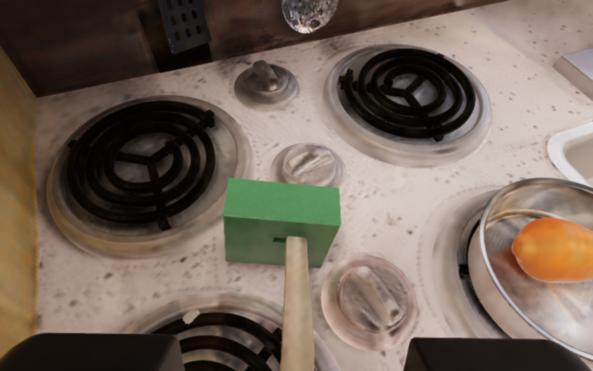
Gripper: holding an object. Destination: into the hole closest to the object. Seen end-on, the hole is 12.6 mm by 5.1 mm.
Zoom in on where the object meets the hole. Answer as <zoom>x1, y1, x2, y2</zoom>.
<zoom>230, 190, 360, 320</zoom>
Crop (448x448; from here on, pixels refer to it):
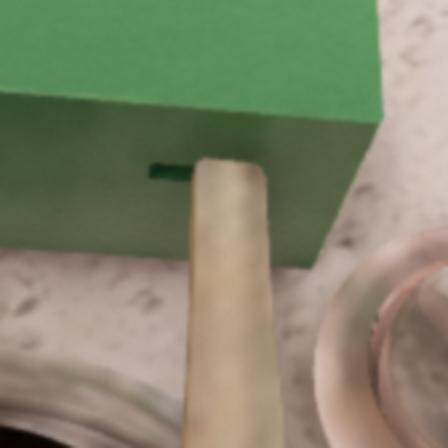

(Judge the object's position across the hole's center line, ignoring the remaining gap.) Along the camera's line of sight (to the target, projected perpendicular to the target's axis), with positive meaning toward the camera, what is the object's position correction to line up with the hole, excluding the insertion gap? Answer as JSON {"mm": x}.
{"mm": -7.0}

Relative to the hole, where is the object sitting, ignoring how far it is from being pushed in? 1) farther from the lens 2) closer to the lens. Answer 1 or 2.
2

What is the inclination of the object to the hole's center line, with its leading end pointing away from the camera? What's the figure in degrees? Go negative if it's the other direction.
+8

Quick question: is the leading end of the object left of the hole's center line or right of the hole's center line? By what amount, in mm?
right, 5.6 mm
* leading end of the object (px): [228, 167]
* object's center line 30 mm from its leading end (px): [225, 356]
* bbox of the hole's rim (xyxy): [147, 163, 234, 184]
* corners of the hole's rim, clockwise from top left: [150, 163], [234, 169], [229, 184], [147, 178]
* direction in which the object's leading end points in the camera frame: [0.01, -0.73, 0.68]
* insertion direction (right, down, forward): [0.02, -0.82, 0.58]
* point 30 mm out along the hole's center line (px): [182, 369]
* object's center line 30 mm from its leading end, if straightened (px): [223, 368]
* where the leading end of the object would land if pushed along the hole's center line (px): [228, 153]
